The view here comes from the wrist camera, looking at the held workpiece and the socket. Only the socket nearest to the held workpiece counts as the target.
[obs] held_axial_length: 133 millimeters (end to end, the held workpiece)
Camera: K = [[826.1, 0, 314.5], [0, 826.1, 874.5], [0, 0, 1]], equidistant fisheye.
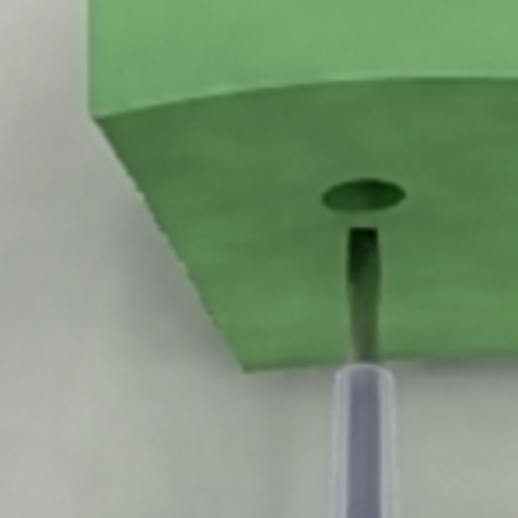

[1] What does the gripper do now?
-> Swing the held workpiece's tail end 4 degrees to the right and 23 degrees further from the camera, pivoting on its leading end. Shift the held workpiece 5.0 mm nearer to the camera. Then slide it straight in.
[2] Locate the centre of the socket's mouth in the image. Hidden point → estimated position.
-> [363, 197]
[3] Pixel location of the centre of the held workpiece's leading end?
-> [363, 228]
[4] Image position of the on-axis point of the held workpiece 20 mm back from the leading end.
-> [364, 355]
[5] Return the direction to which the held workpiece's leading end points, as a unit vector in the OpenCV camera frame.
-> [0.02, -1.00, 0.07]
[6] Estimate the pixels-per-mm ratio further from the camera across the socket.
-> 4.0
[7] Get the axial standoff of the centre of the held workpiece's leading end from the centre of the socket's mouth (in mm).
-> 1.7
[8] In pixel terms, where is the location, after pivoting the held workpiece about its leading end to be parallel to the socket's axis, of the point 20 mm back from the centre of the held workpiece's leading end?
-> [380, 388]
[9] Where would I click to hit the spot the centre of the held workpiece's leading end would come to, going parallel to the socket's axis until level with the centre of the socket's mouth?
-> [361, 216]
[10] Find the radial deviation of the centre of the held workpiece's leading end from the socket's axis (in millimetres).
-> 5.0
